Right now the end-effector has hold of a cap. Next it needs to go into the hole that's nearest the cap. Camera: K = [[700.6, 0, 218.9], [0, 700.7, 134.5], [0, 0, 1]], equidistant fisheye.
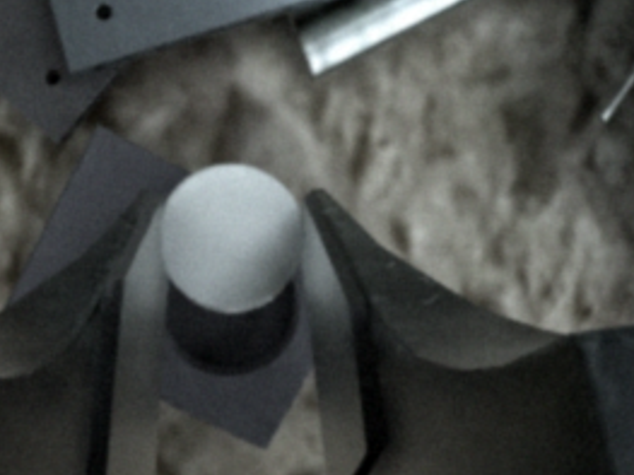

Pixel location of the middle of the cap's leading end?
(231, 245)
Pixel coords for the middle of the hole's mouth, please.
(229, 307)
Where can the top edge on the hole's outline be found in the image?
(229, 236)
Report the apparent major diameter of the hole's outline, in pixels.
143 px
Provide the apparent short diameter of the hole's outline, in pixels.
138 px
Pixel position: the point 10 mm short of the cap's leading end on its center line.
(230, 238)
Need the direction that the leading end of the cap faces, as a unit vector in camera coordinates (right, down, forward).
[0.03, 0.30, 0.95]
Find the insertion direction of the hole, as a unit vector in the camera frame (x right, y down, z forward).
[-0.01, 0.10, 1.00]
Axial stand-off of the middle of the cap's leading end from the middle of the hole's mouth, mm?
Unclear from nearly end-on: roughly 0 to 12 mm. A side view would help.
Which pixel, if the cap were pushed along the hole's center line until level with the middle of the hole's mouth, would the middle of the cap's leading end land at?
(230, 244)
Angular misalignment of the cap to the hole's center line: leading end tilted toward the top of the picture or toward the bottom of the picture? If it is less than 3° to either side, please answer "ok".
Down
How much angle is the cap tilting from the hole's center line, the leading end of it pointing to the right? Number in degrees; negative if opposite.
2.3
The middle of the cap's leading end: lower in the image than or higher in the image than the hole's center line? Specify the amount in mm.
Higher, 15 mm
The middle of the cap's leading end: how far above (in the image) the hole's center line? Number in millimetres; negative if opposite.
15
